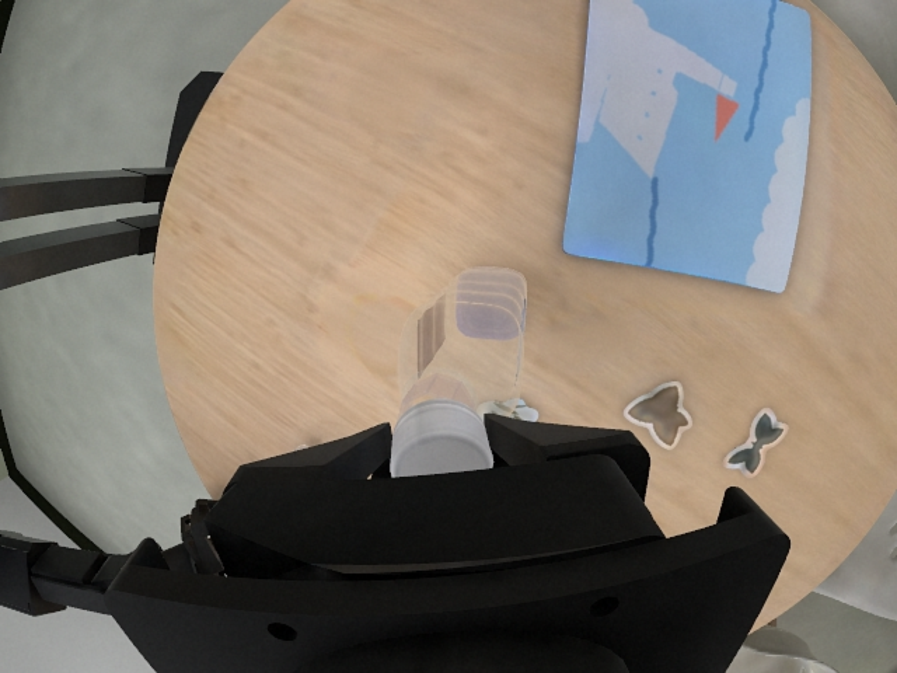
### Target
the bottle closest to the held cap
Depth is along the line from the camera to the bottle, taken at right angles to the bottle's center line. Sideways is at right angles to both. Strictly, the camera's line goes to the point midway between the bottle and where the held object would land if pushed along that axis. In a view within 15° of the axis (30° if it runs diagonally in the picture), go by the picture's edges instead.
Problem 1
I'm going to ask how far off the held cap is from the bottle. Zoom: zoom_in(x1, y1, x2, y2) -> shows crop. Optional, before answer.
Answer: zoom_in(350, 340, 510, 500)
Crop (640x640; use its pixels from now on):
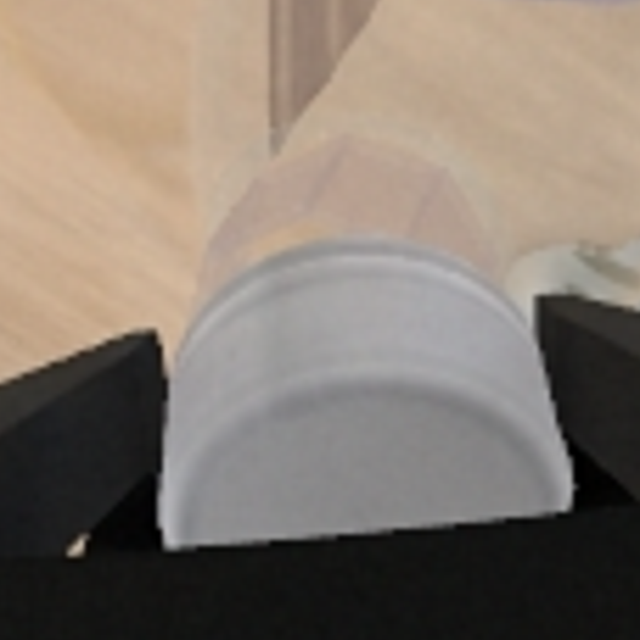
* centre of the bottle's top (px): (323, 339)
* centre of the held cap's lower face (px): (356, 378)
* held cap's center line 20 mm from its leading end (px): (368, 523)
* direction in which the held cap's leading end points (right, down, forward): [-0.07, -0.39, 0.92]
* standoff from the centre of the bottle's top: 6.0 mm
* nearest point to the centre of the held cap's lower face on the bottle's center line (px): (307, 371)
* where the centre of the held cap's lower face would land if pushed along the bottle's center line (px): (370, 346)
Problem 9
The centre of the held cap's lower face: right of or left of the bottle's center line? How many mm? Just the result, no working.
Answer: right, 4.1 mm
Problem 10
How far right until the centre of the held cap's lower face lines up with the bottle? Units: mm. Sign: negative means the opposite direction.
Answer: -4.1
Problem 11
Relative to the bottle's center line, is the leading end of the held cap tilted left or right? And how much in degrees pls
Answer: left, 16°
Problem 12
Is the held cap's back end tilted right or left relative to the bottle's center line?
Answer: right
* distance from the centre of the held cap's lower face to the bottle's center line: 4.4 mm
